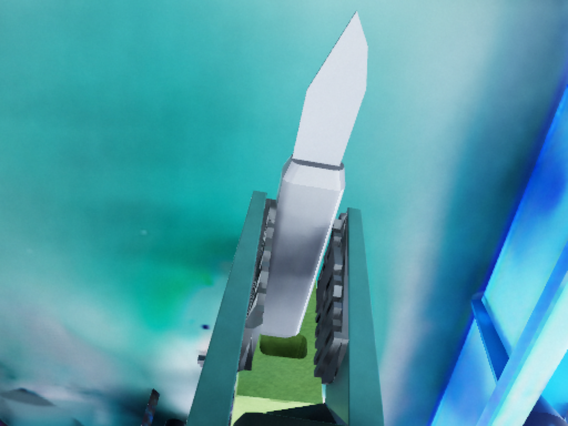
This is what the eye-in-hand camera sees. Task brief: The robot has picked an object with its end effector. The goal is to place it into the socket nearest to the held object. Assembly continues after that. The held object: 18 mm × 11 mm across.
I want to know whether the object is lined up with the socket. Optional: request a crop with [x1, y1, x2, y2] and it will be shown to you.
[130, 126, 430, 426]
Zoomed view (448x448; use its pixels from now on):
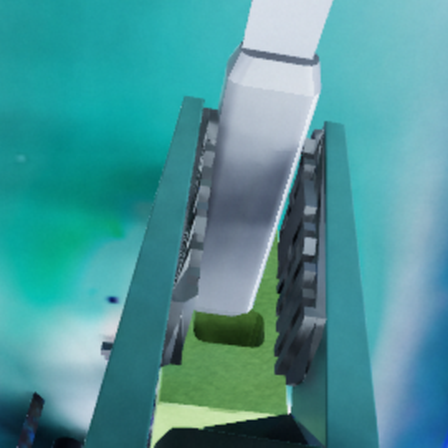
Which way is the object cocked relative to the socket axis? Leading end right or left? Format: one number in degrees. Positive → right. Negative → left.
-2
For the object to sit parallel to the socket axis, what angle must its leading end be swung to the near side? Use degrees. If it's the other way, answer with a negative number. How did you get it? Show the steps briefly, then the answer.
If it were straight, the object would be seen about 42° from end-on
It's seen about 37° from end-on
Its back end leans 42 - 37 = 5° to the near side, so its leading end points to the far side
Answer: 5
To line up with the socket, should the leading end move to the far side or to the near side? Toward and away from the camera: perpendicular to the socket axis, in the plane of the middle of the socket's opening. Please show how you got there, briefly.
Leading end at (215, 300), socket at (229, 325)
Gap along the axis ≈ 21.5 mm
Pushed straight in, it lands at (204, 354)
Its miss has a component of 33.1 px to the near side
Scale that way ≈ 2.93 px/mm
Offset = 33.1 / 2.93 = 11.3 mm
Answer: Far side
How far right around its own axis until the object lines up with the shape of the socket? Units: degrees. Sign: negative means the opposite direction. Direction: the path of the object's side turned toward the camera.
0
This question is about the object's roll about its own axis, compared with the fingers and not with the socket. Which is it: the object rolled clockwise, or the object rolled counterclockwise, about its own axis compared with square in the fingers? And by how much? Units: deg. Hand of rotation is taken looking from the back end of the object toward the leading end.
Counterclockwise, 2°
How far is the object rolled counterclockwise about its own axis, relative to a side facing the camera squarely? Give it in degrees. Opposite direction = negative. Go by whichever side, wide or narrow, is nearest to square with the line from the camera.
9
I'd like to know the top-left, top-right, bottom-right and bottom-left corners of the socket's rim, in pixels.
(195, 303), (263, 311), (264, 349), (192, 340)
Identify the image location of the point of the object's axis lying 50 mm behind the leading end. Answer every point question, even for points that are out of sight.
(253, 156)
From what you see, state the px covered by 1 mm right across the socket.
3.5
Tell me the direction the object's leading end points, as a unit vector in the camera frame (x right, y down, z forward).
[-0.17, 0.75, 0.63]
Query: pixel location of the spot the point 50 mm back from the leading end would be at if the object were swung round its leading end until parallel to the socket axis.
(248, 141)
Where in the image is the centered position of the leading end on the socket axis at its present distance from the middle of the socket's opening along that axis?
(241, 273)
